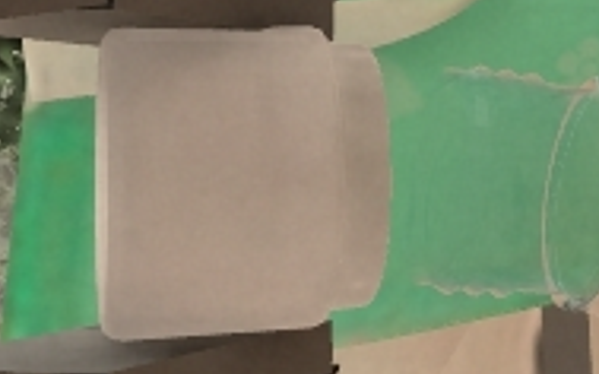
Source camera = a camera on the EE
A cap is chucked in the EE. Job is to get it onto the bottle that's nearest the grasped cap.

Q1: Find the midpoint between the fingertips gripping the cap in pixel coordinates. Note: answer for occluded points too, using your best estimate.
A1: x=218, y=182

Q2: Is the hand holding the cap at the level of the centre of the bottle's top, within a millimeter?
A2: no

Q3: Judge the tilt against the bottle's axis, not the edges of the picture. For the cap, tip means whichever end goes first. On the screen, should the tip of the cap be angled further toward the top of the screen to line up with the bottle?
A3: No

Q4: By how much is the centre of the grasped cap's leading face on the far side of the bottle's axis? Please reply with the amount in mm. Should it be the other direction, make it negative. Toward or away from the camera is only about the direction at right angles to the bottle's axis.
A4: -2.7

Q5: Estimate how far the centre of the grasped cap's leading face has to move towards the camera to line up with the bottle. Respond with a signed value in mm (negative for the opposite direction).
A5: -2.7

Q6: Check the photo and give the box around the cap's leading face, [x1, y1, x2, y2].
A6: [339, 43, 392, 306]

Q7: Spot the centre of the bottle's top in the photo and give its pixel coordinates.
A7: x=450, y=177

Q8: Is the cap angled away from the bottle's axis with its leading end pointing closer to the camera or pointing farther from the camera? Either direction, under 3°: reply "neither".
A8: neither

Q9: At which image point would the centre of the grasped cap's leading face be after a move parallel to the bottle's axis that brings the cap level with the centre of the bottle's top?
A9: x=455, y=184

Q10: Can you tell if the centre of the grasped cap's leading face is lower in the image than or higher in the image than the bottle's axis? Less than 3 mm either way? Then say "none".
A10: none

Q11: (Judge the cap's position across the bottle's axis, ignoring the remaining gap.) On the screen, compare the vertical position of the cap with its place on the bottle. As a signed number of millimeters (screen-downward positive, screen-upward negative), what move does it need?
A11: -0.8 mm

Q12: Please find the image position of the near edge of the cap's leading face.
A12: x=392, y=177

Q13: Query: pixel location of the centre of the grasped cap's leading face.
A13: x=363, y=174

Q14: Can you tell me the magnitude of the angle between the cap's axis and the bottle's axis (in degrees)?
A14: 8.8°
